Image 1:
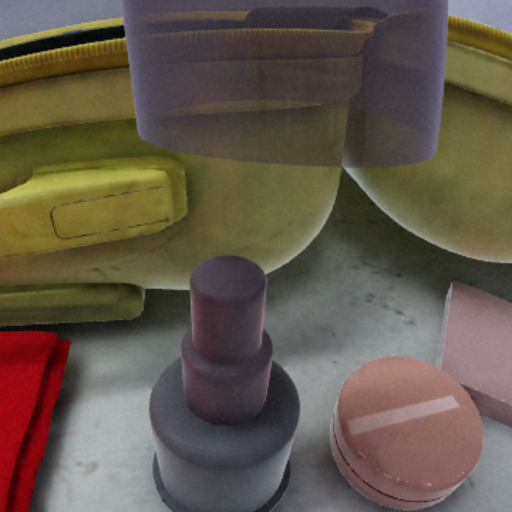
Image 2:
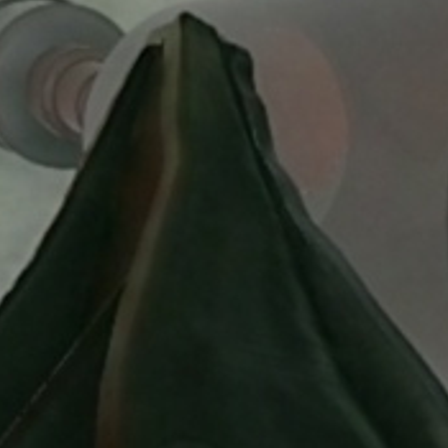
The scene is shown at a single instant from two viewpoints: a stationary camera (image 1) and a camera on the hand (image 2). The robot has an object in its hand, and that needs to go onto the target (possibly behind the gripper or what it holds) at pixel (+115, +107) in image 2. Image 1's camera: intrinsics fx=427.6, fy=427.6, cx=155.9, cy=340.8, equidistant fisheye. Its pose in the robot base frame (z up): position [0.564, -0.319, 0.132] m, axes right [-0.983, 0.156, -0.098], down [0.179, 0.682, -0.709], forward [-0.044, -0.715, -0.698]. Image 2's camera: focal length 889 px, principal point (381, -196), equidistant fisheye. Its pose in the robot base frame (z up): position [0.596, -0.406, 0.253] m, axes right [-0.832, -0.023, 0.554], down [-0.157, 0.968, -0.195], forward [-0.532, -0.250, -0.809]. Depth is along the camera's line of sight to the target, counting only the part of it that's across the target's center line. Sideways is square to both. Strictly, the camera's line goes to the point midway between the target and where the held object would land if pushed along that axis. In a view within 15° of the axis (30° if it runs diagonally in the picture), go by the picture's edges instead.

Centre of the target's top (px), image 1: (228, 273)
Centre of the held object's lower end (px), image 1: (287, 122)
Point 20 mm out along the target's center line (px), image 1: (228, 183)
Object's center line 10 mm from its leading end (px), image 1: (286, 64)
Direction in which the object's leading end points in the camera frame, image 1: [0.10, 0.76, 0.65]
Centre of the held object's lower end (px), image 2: (223, 138)
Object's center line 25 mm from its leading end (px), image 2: (293, 150)
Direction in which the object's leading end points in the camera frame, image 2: [-0.56, 0.26, 0.79]
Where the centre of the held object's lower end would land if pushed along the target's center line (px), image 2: (162, 117)
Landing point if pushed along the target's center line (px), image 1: (277, 271)
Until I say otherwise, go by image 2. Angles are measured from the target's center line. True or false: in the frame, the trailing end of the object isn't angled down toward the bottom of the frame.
True
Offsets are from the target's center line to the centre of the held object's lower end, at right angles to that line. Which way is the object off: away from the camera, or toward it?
away
